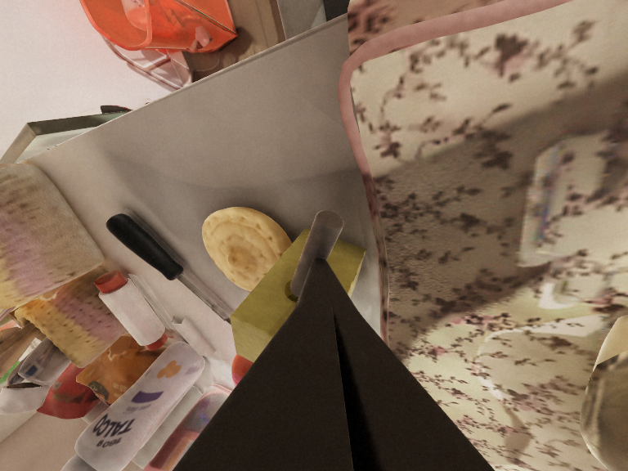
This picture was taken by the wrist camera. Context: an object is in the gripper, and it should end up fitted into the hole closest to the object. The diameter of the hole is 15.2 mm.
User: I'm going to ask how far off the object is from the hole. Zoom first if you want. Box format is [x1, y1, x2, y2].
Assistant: [240, 210, 360, 330]
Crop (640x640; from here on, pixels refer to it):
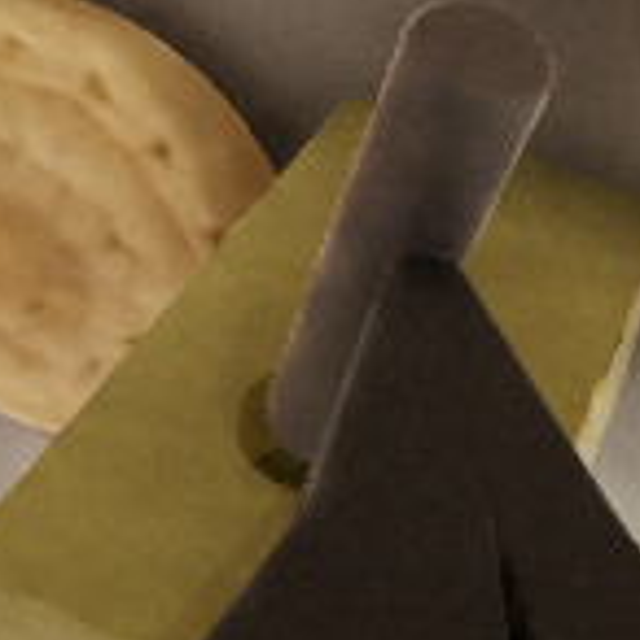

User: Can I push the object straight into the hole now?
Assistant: Not yet. Swing the object's rear end 10° left and 7° to the far side, pivoting on its leading end. Then guide it straight in.

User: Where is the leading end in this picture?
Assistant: (319, 423)

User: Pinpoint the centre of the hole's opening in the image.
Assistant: (321, 423)

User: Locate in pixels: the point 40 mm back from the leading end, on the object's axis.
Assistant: (460, 98)

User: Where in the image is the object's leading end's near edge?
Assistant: (313, 474)

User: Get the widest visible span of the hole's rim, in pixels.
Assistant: 173 px

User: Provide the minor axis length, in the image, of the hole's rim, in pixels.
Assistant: 133 px

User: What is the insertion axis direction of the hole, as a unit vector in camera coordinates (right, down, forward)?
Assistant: [-0.10, 0.80, 0.59]

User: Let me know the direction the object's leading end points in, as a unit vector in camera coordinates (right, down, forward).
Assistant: [-0.27, 0.69, 0.67]

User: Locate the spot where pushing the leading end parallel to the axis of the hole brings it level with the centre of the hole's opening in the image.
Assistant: (318, 438)

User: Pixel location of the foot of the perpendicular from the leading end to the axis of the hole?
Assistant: (322, 408)
